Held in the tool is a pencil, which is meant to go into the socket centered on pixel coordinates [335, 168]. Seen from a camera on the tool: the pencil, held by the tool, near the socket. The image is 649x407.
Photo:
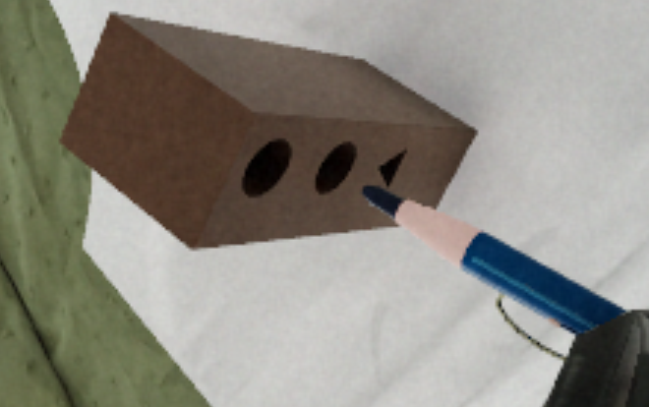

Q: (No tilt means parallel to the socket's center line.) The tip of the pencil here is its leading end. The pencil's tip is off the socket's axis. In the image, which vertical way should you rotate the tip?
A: Up
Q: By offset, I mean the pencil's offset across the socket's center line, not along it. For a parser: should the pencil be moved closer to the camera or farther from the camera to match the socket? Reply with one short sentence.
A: It should be moved farther from the camera.
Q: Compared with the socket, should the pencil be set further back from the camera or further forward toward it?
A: Further back
